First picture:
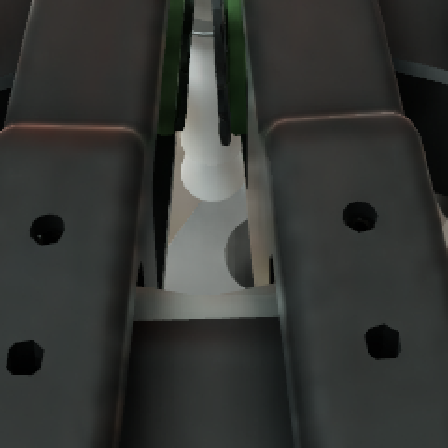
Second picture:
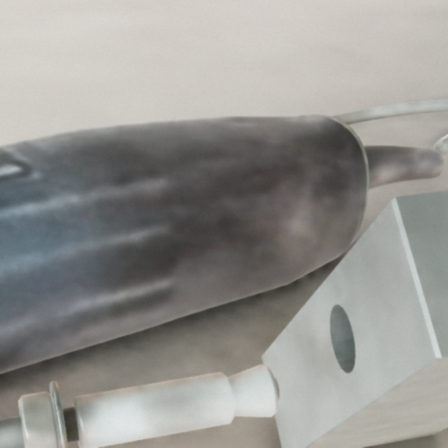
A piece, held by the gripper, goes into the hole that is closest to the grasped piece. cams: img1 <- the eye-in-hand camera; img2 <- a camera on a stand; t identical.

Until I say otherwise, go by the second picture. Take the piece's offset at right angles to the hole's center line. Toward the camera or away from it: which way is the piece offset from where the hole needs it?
Toward

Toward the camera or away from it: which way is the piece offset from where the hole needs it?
Toward

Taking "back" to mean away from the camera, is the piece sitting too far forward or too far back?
too far forward

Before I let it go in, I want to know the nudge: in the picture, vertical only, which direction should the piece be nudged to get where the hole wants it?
Up
